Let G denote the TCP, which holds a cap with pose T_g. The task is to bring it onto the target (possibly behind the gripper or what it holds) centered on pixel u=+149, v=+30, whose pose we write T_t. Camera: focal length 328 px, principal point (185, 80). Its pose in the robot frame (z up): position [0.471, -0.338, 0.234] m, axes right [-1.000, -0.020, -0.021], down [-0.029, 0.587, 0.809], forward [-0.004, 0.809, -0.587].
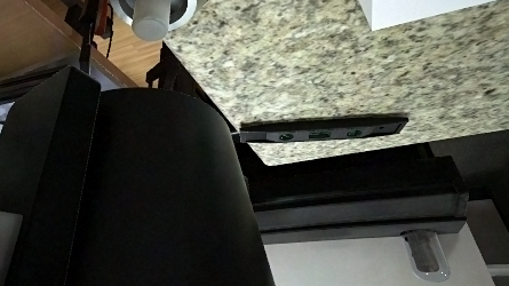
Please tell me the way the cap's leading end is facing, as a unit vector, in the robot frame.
[0.16, 0.19, -0.97]
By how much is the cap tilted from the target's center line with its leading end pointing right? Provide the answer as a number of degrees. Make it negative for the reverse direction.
-7
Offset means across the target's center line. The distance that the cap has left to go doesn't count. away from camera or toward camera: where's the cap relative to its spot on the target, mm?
away from camera, 6.2 mm
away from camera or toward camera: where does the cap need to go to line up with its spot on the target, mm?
toward camera, 6.2 mm
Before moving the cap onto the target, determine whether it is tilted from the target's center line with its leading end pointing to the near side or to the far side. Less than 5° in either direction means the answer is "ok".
far side
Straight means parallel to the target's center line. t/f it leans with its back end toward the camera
true
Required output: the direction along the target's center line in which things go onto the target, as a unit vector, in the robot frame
[0.00, 0.00, -1.00]
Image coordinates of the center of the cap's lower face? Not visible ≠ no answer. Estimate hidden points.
(135, 156)
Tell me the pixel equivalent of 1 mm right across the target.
3.1
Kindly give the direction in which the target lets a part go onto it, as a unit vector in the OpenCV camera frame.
[0.02, -0.81, 0.59]
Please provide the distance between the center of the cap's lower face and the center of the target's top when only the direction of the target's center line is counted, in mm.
39.9 mm
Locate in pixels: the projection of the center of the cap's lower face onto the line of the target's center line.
(136, 146)
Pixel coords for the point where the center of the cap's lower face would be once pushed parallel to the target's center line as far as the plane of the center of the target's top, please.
(148, 43)
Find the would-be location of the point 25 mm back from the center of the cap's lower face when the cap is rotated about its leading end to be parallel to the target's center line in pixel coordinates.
(122, 264)
